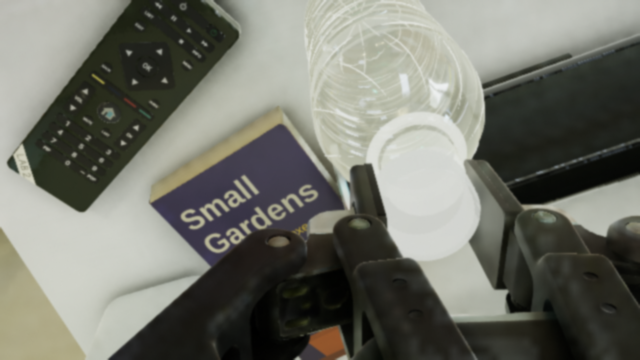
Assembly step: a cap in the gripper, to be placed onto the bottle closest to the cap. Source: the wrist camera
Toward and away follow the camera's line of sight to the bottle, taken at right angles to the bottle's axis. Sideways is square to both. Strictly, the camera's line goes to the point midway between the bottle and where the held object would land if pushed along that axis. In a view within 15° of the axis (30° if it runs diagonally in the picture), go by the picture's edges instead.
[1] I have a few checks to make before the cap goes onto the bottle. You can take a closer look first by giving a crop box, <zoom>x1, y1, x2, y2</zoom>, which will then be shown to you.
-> <zoom>350, 100, 510, 260</zoom>
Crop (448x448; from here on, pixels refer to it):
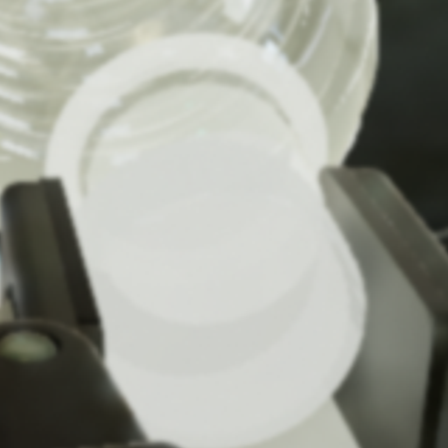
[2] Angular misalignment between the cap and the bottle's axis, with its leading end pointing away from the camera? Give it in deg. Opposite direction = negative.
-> 7.2
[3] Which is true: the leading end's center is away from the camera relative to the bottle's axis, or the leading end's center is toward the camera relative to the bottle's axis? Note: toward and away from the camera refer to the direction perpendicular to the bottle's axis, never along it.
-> away
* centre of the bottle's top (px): (213, 231)
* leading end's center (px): (195, 268)
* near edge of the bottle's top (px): (177, 138)
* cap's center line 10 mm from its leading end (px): (213, 311)
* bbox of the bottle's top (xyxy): [101, 130, 326, 324]
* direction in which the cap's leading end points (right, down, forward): [-0.02, -0.40, 0.92]
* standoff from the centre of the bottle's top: 0.4 cm
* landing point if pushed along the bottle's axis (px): (187, 249)
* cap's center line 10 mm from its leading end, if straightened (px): (215, 322)
